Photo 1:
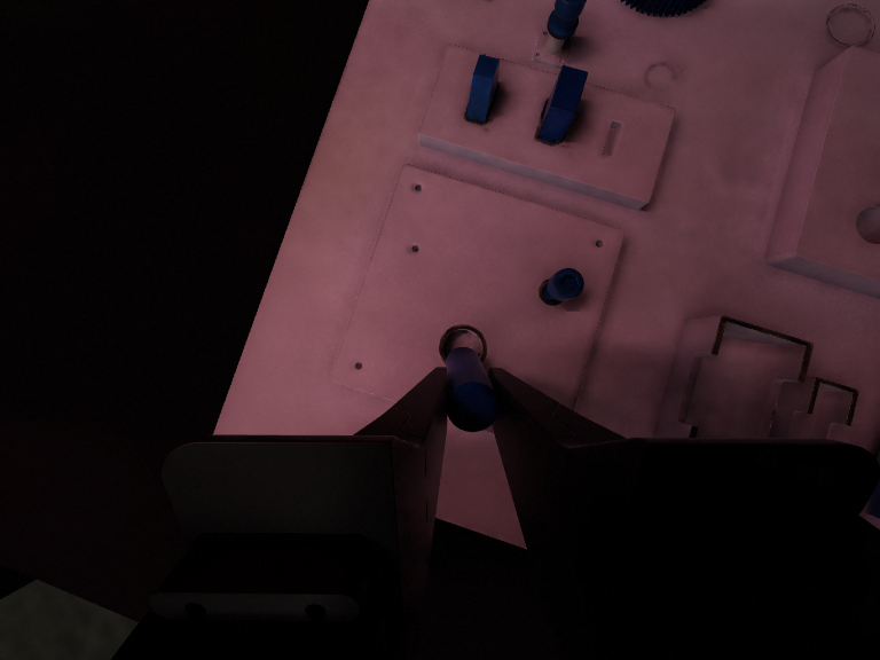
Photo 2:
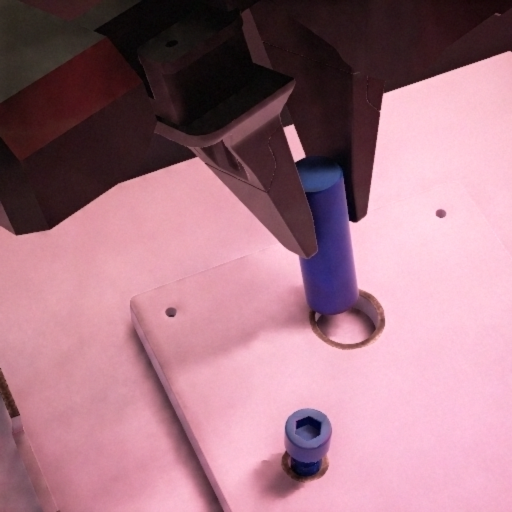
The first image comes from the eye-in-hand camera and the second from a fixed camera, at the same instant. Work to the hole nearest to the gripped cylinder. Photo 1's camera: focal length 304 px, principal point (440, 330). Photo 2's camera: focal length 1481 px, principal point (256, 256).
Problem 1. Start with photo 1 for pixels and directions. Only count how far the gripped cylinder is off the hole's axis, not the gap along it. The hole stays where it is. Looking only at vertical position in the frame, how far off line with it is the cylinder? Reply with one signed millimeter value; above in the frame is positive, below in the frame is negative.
-6.7 mm
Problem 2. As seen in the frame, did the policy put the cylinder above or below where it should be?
Below
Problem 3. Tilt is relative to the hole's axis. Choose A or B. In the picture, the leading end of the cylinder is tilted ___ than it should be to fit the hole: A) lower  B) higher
B
